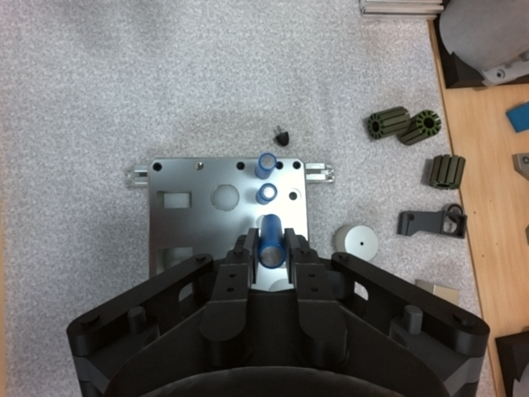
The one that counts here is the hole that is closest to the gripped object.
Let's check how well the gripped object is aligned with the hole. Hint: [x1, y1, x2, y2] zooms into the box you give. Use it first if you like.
[220, 170, 320, 270]
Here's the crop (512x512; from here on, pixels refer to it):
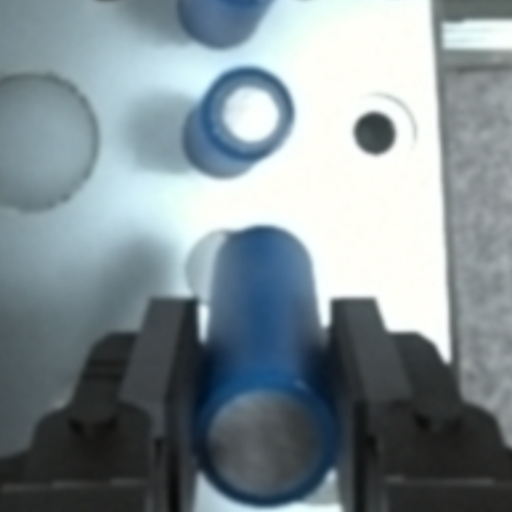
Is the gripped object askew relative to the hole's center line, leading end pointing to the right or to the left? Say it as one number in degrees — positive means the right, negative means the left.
7
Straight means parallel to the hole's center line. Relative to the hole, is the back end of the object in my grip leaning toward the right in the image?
No
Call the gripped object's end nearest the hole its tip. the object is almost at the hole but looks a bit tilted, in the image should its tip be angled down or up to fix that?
its tip should be angled down.
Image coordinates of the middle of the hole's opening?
(229, 270)
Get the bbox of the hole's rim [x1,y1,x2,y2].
[188, 229, 269, 311]
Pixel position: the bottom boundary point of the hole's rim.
(229, 312)
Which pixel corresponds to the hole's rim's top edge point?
(229, 228)
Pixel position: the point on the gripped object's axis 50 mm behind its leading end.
(264, 395)
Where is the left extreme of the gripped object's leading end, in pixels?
(212, 268)
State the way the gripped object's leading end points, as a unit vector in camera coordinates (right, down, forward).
[0.03, -0.22, 0.97]
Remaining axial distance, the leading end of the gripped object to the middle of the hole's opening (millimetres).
Can't tell exactly when looking along the axis: probably 52 to 79 mm. A look from the side would settle it.
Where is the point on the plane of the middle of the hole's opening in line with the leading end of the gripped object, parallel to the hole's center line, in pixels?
(228, 266)
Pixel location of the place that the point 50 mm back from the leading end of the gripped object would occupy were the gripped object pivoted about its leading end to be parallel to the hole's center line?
(316, 276)
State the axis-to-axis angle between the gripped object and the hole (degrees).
20°
